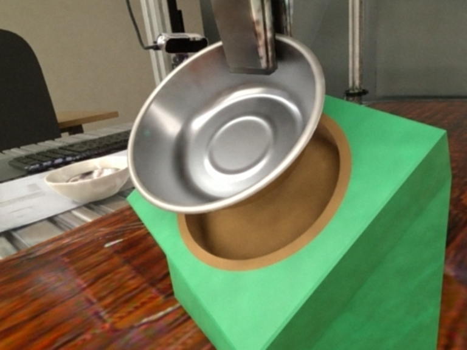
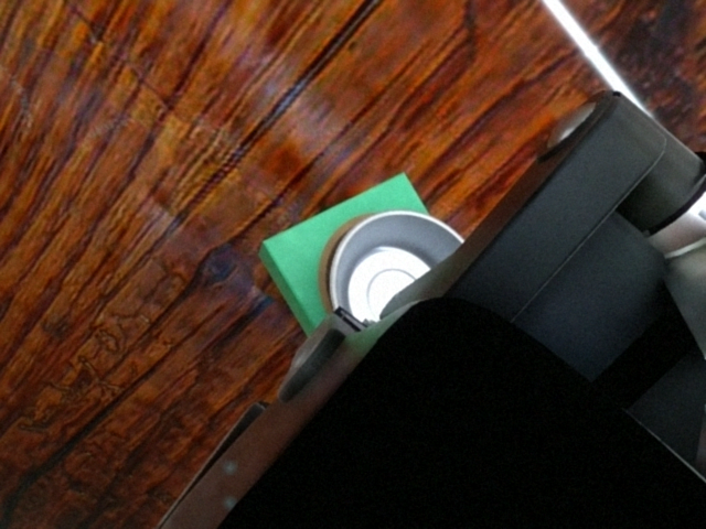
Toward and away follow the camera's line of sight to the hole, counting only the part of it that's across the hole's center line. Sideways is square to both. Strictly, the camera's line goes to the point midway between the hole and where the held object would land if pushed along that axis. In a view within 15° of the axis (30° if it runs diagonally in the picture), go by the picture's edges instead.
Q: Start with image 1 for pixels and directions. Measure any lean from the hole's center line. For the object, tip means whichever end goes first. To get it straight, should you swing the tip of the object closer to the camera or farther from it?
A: closer
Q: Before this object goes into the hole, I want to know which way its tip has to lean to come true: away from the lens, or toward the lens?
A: Toward the lens
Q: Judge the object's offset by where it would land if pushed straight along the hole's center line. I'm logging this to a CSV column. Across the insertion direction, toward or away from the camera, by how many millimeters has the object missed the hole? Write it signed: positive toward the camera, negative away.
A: -10
